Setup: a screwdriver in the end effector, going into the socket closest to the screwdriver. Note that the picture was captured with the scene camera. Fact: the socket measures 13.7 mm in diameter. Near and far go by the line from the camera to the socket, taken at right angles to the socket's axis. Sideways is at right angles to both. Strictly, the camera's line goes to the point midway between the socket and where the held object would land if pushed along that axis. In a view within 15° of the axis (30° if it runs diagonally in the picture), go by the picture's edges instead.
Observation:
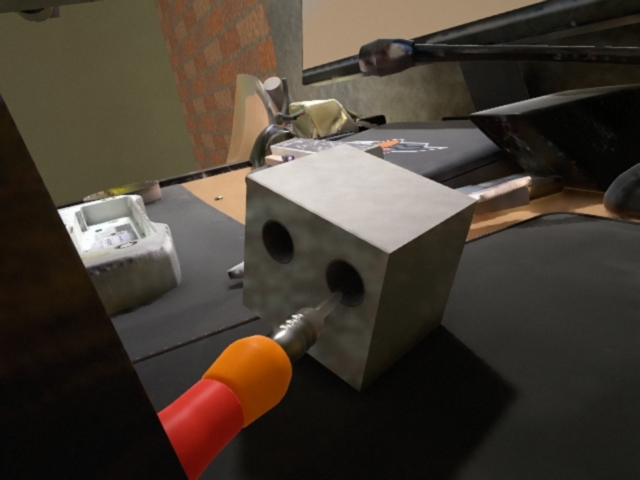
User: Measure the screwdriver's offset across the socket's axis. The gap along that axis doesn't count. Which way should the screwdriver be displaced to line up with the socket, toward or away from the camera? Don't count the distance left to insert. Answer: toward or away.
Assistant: toward
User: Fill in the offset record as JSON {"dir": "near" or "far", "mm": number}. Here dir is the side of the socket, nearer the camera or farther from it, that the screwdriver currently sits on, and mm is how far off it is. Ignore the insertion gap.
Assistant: {"dir": "far", "mm": 1.4}
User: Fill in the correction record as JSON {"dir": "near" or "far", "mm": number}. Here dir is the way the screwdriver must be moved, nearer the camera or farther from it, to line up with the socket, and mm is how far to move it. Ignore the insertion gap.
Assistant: {"dir": "near", "mm": 1.4}
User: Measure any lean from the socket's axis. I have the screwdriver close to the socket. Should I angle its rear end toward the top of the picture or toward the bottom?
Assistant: Top
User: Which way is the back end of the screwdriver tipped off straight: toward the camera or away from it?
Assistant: The back end is tipped toward the camera.
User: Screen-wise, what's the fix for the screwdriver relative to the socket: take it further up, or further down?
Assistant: Take it further up on the screen.
